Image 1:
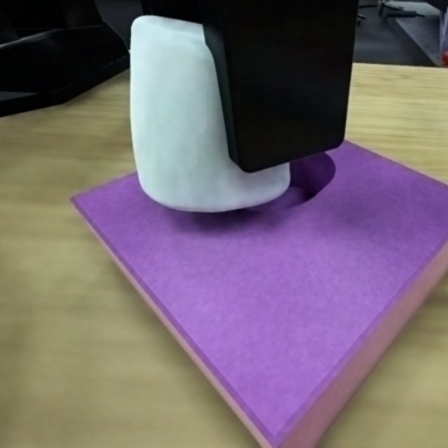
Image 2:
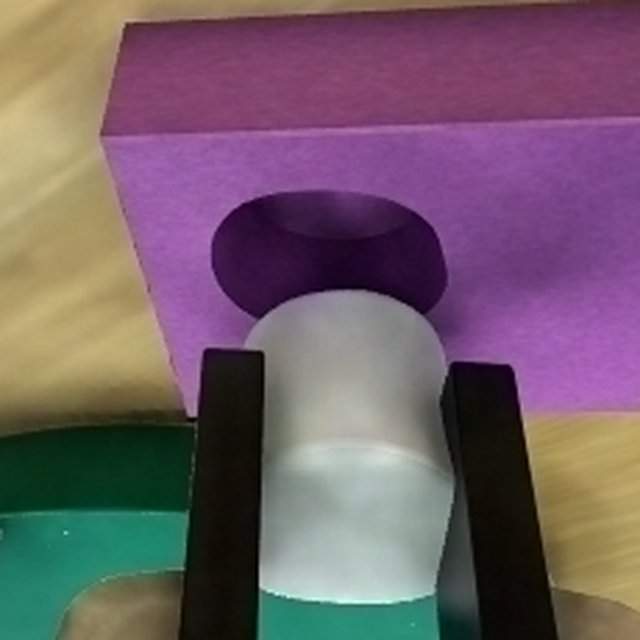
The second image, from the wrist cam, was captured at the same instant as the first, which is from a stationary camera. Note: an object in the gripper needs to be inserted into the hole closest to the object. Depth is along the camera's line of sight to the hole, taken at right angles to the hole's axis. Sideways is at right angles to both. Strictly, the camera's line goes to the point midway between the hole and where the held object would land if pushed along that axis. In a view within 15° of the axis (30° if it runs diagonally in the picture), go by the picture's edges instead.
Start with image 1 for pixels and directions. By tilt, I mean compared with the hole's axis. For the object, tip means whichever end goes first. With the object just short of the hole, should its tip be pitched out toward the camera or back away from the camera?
Back away from the camera
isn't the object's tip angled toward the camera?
yes
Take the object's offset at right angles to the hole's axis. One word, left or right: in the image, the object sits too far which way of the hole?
left
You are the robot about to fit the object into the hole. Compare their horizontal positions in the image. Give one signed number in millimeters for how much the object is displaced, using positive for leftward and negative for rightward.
+13 mm
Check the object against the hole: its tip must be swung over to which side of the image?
Right
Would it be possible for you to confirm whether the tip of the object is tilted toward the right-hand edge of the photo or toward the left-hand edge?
It is tilted toward the left-hand edge.
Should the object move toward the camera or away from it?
away
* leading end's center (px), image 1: (218, 184)
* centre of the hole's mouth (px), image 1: (274, 169)
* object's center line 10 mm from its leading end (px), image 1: (219, 140)
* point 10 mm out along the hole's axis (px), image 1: (269, 133)
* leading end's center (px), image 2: (342, 364)
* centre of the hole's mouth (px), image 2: (326, 269)
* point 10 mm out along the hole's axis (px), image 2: (325, 335)
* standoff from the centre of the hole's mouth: 4 mm
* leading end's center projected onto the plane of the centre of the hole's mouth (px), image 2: (342, 337)
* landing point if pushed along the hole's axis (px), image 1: (222, 199)
